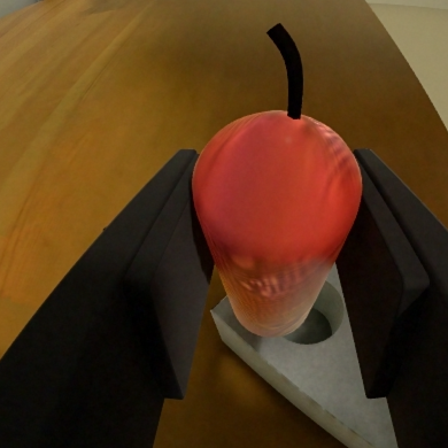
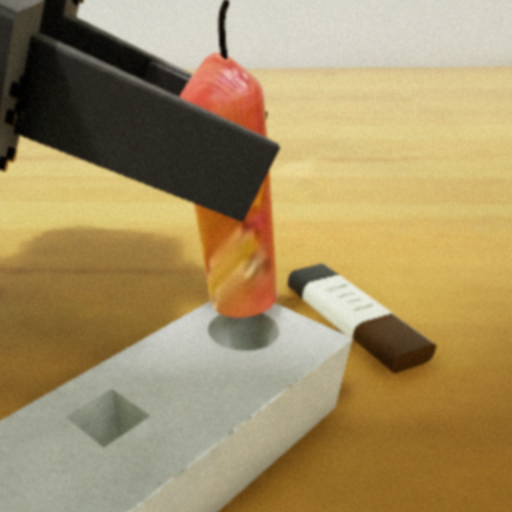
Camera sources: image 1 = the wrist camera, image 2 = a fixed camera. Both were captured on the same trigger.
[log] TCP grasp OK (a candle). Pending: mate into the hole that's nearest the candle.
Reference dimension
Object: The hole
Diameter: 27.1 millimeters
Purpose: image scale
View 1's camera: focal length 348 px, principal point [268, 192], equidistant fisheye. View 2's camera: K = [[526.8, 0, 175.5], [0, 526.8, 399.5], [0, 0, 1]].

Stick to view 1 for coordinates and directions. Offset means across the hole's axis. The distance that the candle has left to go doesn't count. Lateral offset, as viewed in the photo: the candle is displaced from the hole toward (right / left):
Left
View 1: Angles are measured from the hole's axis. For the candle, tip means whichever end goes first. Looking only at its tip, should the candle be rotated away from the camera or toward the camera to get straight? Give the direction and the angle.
Toward the camera, 9.3°
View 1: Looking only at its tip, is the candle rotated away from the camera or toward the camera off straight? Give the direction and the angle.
Away from the camera, 9.3°
